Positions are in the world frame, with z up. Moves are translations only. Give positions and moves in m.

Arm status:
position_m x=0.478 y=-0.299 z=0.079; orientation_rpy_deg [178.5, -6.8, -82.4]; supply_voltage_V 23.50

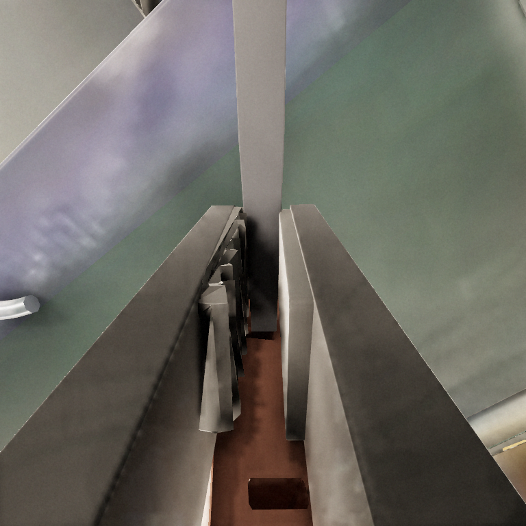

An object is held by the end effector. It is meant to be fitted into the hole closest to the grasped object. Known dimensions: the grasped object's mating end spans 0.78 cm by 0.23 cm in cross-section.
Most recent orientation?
[178.5, -6.8, -82.4]
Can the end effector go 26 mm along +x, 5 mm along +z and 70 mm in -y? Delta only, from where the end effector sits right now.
x=0.026 y=-0.070 z=0.005
